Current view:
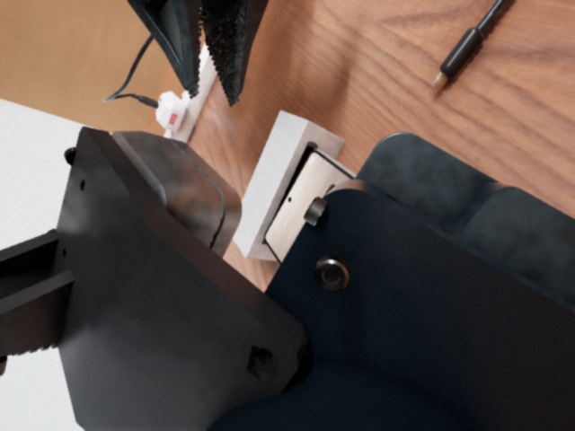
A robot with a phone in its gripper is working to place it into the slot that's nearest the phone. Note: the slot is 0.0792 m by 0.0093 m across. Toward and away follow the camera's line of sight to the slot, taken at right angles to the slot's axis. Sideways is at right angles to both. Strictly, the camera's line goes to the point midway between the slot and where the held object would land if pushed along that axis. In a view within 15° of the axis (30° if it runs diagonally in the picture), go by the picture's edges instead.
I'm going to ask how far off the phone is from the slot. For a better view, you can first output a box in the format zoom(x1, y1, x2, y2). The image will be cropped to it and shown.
zoom(220, 80, 400, 260)
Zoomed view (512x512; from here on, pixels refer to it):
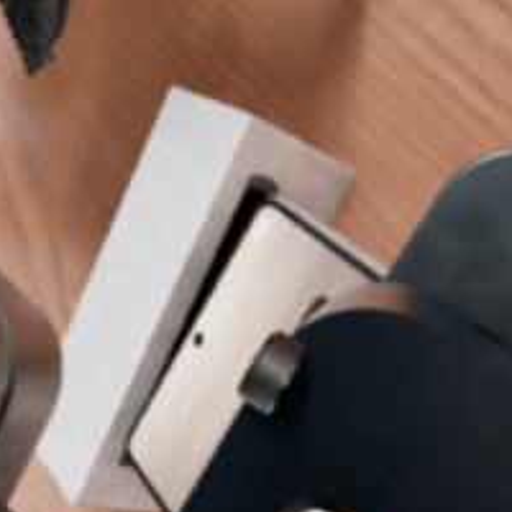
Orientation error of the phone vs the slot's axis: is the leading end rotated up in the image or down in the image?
Up
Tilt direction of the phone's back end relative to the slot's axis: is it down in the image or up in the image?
Down
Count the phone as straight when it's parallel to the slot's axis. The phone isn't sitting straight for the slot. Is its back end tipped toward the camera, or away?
Away
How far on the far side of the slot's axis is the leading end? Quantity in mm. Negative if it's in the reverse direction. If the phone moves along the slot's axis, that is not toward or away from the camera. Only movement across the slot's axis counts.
-5.0
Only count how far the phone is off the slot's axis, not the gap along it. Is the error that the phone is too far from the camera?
No
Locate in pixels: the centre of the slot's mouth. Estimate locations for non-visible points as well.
(196, 329)
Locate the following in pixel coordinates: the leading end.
(198, 329)
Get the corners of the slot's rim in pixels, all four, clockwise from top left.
(247, 185), (274, 197), (149, 459), (122, 455)
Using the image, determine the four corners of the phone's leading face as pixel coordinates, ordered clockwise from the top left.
(260, 195), (283, 206), (145, 444), (121, 441)
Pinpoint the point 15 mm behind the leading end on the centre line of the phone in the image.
(228, 360)
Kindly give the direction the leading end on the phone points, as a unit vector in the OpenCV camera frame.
[-0.47, -0.56, 0.69]
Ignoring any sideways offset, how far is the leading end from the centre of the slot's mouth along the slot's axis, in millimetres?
6.7 mm
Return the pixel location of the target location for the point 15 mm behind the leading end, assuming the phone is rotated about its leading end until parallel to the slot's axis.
(230, 354)
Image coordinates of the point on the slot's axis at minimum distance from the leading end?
(209, 340)
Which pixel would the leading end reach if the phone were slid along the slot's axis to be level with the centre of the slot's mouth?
(185, 318)
